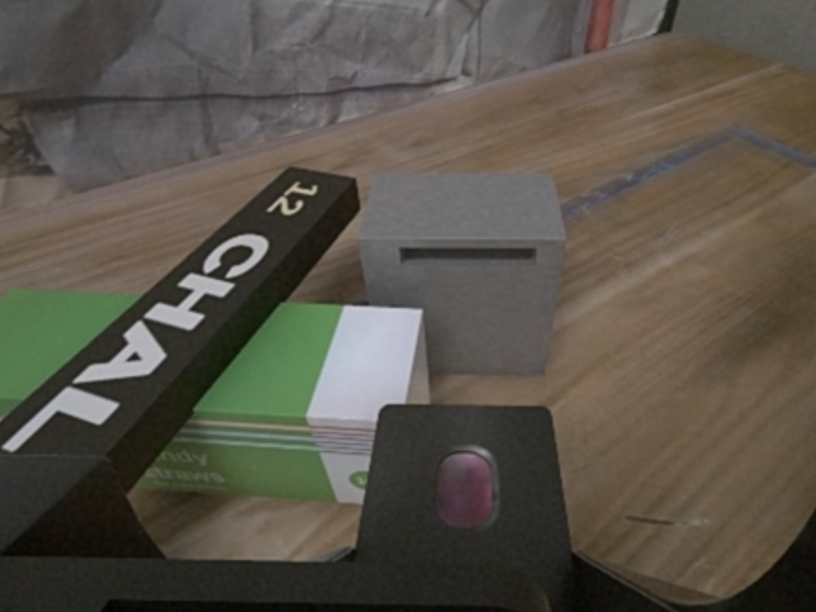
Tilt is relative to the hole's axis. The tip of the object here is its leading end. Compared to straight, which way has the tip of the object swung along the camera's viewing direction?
Away from the camera

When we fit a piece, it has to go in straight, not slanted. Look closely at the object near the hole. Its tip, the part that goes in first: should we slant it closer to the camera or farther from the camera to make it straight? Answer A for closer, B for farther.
A

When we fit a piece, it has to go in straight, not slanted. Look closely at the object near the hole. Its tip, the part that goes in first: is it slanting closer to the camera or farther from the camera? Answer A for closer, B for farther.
B

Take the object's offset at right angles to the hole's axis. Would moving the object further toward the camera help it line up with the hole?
Yes
